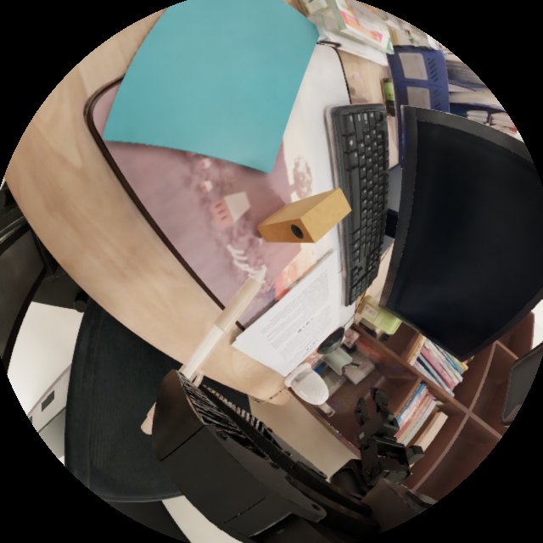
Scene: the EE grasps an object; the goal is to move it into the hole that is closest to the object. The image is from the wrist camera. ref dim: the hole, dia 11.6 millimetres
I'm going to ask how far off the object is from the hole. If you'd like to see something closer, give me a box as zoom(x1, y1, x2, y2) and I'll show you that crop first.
zoom(210, 200, 330, 320)
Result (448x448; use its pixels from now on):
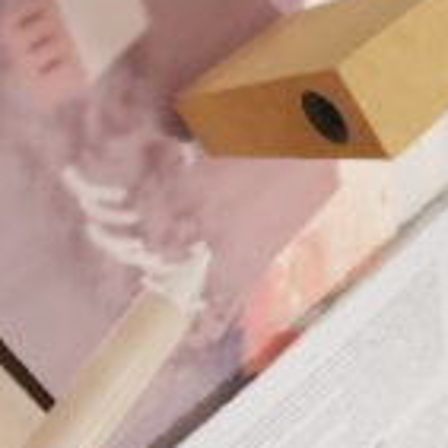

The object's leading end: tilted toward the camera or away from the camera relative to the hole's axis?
away

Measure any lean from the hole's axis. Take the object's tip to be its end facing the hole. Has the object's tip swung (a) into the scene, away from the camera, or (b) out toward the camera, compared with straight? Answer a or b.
a
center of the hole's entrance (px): (324, 118)
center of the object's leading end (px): (207, 253)
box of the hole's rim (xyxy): [303, 93, 345, 141]
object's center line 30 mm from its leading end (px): (111, 380)
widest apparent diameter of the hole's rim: 59 px
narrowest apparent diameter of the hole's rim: 25 px
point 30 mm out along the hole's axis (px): (210, 212)
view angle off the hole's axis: 64 deg
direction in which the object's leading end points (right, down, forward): [0.52, -0.72, 0.47]
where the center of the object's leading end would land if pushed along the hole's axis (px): (340, 140)
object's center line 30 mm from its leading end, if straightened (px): (82, 361)
